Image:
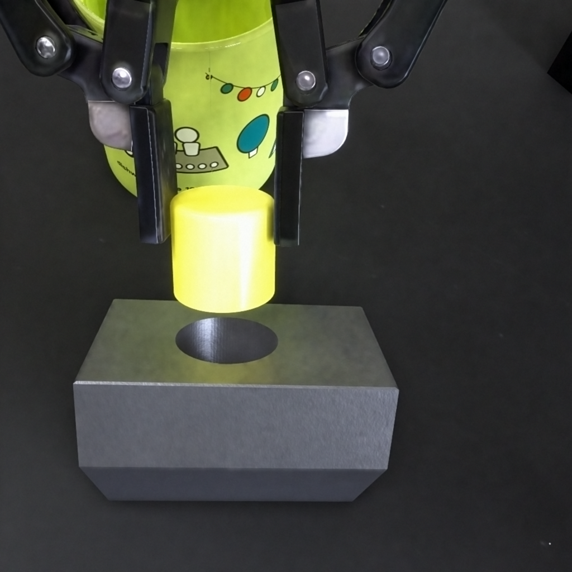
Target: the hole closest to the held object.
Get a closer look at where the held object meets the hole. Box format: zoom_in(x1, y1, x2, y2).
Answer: zoom_in(90, 150, 330, 390)
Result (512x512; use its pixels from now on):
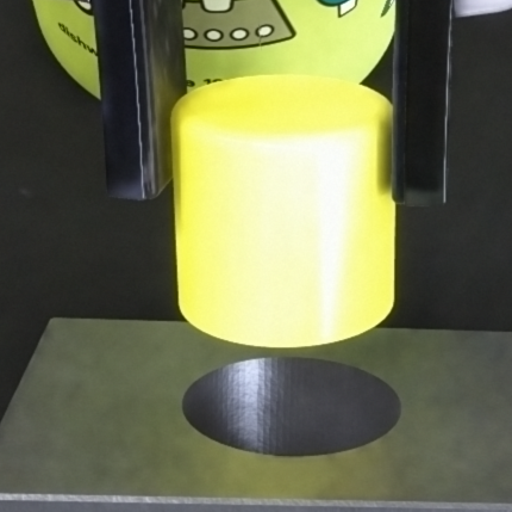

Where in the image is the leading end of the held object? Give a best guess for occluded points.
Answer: (287, 298)

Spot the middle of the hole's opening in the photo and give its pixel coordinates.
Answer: (292, 402)

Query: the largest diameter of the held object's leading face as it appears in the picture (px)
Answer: 214

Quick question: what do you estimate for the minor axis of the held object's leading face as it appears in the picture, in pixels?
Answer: 91

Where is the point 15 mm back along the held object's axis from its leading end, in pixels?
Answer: (285, 201)

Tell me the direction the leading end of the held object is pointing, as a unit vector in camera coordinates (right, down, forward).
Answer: [-0.03, 0.91, 0.42]

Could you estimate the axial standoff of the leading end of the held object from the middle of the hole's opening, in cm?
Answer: 1.61

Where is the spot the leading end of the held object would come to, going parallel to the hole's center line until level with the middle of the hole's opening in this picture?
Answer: (284, 398)

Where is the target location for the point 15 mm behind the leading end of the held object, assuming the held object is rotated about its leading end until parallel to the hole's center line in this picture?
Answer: (290, 199)

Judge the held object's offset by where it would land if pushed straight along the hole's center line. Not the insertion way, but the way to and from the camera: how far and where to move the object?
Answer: 1.3 mm closer to the camera

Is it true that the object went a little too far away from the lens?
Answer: Yes

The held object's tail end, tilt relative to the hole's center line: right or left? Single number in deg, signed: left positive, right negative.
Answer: 2

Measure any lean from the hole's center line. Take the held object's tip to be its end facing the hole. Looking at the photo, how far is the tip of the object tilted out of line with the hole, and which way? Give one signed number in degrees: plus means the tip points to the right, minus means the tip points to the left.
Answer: 2°
